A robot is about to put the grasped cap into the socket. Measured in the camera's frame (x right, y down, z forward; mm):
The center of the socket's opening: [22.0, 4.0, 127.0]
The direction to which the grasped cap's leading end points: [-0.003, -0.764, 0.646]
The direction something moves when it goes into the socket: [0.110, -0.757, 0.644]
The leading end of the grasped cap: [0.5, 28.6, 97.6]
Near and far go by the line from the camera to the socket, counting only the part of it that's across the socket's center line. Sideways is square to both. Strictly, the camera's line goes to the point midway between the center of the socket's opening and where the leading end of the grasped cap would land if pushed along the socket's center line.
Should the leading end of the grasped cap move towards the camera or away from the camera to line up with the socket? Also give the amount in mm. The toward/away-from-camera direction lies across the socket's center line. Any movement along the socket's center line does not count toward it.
7.3 mm away
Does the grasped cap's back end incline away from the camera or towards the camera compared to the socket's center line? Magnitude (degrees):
0°
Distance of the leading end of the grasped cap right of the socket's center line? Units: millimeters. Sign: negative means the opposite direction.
-16.9
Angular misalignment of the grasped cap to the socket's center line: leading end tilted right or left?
Left
